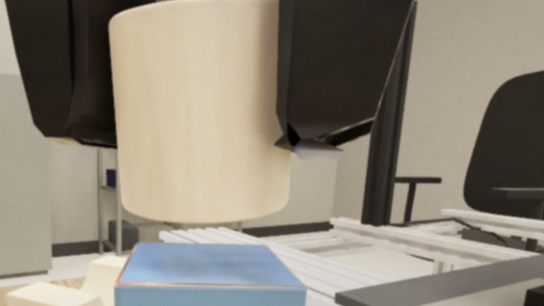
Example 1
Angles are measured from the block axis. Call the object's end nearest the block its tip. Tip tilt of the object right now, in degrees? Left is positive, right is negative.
-2.6°
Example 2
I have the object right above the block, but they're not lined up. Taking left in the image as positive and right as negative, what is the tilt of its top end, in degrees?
2.6°
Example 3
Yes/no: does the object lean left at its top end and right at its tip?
yes
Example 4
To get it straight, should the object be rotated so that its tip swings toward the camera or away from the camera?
Toward the camera
